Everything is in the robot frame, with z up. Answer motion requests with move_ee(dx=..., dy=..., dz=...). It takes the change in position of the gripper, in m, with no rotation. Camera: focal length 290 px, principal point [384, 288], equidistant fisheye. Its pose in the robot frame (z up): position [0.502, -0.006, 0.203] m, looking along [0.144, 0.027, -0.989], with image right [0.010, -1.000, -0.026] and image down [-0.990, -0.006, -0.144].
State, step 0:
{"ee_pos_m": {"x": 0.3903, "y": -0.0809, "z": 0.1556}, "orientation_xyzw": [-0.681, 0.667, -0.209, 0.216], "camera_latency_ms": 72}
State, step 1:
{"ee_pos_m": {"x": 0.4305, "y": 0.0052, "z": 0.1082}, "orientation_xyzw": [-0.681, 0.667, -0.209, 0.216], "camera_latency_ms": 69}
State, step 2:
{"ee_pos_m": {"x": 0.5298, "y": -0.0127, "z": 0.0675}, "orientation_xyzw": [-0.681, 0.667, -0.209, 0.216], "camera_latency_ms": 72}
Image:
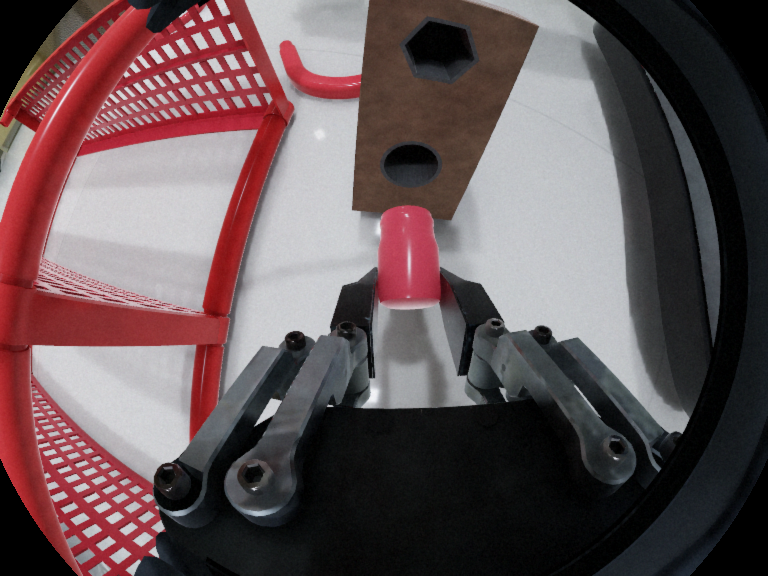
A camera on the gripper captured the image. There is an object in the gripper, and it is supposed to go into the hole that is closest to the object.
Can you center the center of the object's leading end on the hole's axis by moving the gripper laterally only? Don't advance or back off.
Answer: move_ee(dx=0.0011, dy=-0.0035, dz=0.0034)
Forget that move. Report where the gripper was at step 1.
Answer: {"x": 0.4305, "y": 0.0052, "z": 0.1082}
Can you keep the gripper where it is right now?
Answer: move_ee(dx=0.0000, dy=0.0000, dz=0.0000)
